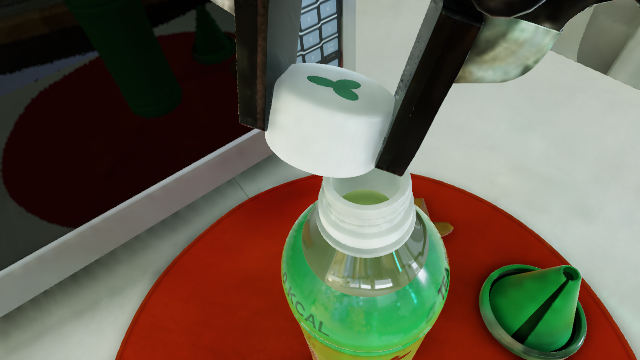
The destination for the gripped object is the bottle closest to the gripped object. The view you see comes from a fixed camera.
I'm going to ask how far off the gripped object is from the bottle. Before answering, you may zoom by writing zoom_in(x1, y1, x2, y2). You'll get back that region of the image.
zoom_in(160, 0, 480, 320)
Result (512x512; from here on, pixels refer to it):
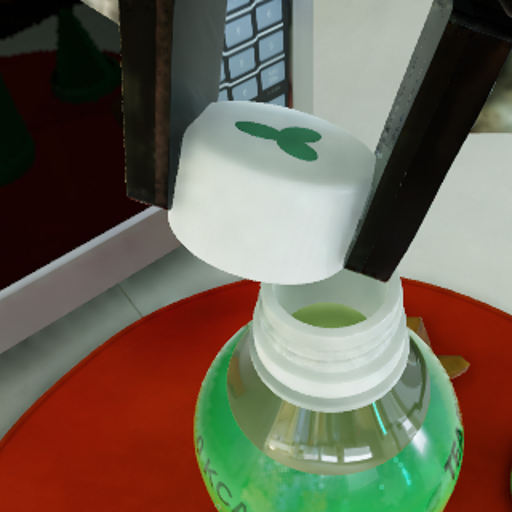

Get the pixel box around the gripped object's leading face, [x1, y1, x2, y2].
[166, 185, 349, 287]

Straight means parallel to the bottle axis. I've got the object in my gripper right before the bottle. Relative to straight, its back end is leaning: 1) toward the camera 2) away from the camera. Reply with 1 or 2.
2

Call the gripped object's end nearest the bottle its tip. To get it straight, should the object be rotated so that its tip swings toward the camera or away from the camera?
Away from the camera

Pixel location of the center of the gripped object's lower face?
[260, 230]

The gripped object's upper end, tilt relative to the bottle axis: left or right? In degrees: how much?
16 degrees right

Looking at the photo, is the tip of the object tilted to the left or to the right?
To the left.

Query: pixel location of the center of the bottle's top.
[330, 279]

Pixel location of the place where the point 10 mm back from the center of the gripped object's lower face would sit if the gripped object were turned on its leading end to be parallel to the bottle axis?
[255, 183]

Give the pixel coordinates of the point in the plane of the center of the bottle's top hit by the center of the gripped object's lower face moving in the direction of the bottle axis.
[265, 282]

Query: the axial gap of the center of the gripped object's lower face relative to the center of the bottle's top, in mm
13.3

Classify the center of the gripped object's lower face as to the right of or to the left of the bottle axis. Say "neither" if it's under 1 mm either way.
Left

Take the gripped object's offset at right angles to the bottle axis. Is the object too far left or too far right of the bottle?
left
